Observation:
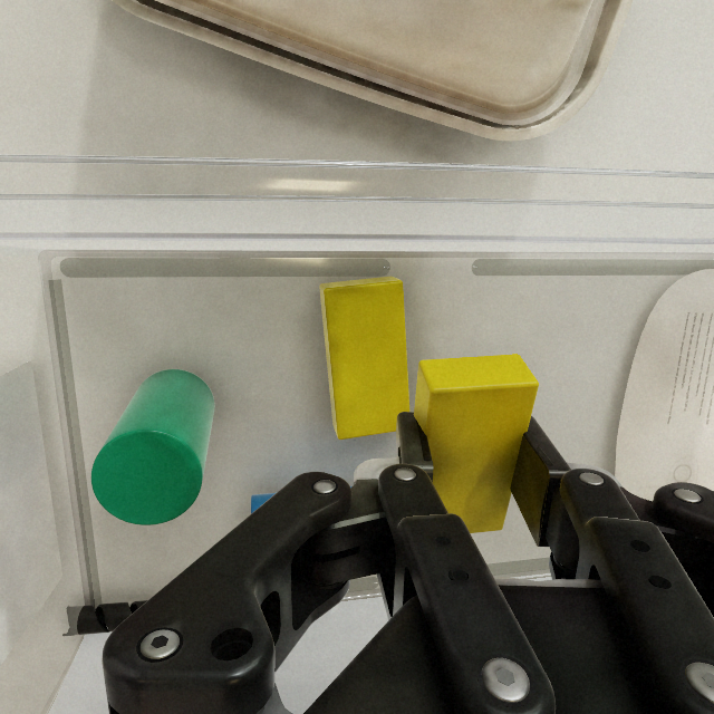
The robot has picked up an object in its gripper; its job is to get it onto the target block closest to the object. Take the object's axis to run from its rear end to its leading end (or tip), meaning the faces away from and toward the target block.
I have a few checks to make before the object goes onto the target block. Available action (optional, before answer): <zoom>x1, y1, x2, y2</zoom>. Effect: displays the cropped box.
<zoom>210, 220, 630, 640</zoom>
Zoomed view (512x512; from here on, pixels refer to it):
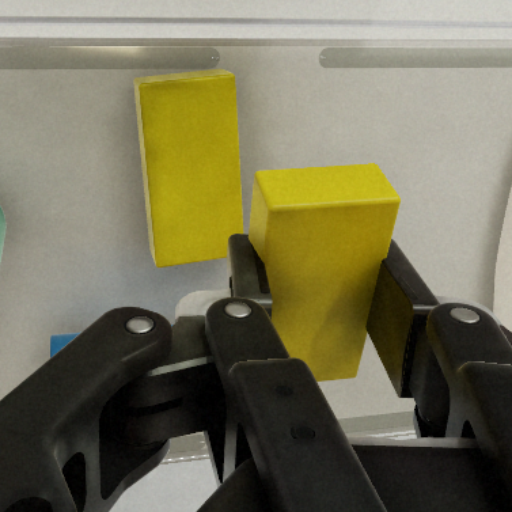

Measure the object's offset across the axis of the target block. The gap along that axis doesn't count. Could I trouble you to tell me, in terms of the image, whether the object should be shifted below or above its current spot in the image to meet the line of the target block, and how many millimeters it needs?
Above, 11.7 mm

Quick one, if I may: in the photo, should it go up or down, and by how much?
Up, 11.7 mm

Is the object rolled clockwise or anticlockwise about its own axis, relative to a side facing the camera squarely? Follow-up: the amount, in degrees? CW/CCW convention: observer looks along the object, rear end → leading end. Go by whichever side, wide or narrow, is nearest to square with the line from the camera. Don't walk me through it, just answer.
Clockwise, 24 degrees

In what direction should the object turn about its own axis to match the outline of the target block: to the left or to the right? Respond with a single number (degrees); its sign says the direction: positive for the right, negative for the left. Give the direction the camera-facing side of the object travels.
-2

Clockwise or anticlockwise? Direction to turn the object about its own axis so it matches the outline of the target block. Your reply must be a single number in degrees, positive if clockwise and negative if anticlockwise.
-2

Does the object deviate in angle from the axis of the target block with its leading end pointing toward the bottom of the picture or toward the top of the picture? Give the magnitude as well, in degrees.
Up, 18 degrees

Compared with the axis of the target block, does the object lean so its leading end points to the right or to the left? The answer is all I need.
Right

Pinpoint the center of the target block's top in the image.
(195, 174)

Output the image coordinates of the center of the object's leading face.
(300, 262)

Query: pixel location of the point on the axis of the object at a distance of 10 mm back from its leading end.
(312, 289)

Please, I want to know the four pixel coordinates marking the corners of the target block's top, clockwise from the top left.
(138, 83), (236, 73), (246, 256), (156, 270)

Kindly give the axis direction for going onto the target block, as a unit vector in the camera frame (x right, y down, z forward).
[-0.19, -0.26, 0.95]

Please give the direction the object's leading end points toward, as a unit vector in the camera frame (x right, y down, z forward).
[-0.13, -0.55, 0.82]

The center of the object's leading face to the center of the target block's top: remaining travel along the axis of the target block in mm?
44.5 mm

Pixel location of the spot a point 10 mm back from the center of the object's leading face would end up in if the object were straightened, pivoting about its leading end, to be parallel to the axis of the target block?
(316, 278)

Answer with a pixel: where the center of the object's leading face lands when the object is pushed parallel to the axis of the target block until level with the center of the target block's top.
(250, 206)
